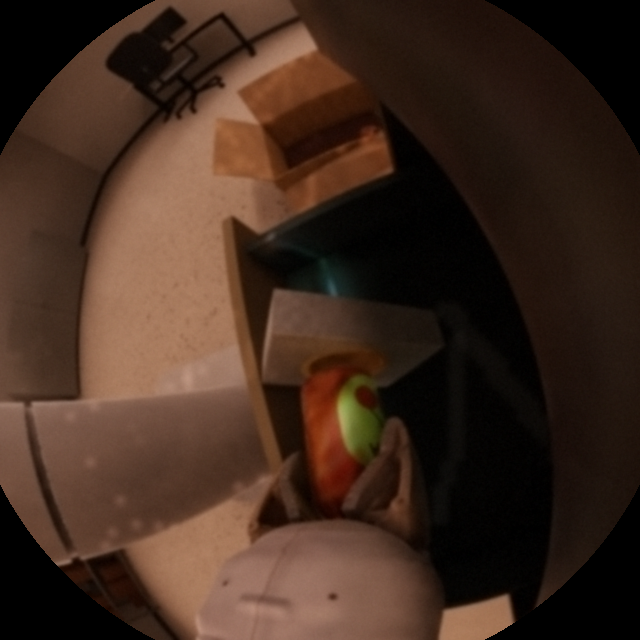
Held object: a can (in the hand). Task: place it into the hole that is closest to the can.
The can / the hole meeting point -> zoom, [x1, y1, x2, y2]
[200, 300, 410, 510]
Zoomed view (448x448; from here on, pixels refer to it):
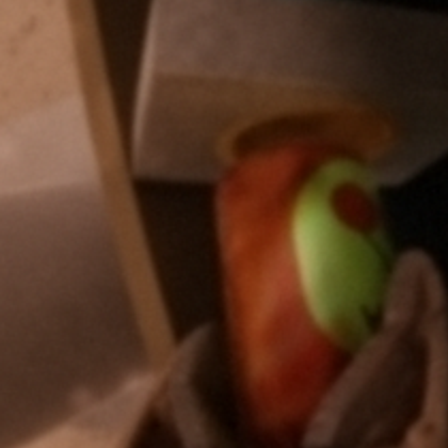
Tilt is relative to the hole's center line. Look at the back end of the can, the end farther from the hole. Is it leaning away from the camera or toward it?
Toward it
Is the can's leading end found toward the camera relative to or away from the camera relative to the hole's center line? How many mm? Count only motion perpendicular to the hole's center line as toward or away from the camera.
Can't tell exactly from this view: somewhere between 0 mm and 11 mm away. I'd look again from closer, or from another side.
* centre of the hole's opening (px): (310, 145)
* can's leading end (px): (291, 171)
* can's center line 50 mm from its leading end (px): (311, 280)
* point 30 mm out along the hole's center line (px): (317, 214)
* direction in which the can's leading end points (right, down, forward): [-0.12, -0.69, 0.71]
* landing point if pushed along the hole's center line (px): (289, 152)
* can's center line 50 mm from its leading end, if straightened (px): (300, 288)
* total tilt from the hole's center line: 14 deg
